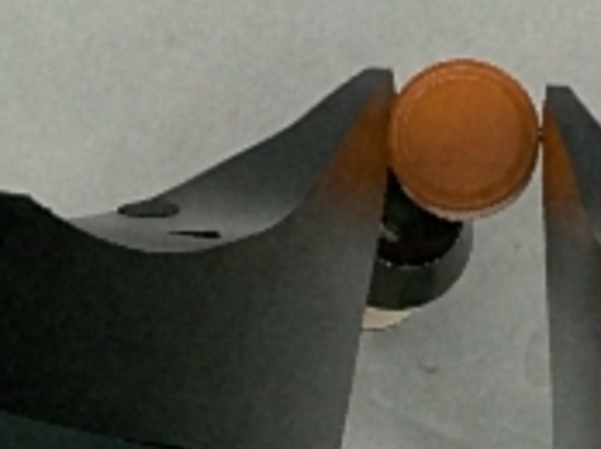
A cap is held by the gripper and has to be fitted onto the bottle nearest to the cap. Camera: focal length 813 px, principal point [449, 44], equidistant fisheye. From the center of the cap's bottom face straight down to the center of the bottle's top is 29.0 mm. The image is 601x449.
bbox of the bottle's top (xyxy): [369, 143, 470, 242]
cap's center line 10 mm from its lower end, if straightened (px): [479, 130]
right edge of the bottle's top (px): [470, 195]

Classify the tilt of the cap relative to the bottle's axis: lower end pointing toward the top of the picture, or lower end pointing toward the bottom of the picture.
up

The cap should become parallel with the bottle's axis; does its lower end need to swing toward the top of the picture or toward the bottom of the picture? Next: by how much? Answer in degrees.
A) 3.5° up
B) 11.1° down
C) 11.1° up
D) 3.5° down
B

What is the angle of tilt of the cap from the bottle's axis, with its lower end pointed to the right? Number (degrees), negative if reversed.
+16.8

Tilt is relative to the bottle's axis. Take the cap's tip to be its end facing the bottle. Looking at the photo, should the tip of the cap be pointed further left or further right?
It should be pointed further left.
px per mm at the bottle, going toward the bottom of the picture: 4.2
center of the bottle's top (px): [420, 192]
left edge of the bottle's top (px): [368, 187]
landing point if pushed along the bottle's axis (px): [432, 188]
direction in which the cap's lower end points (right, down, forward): [0.05, 0.27, 0.96]
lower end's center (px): [465, 147]
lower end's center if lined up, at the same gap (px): [451, 151]
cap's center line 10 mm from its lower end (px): [463, 139]
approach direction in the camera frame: [-0.24, 0.44, 0.86]
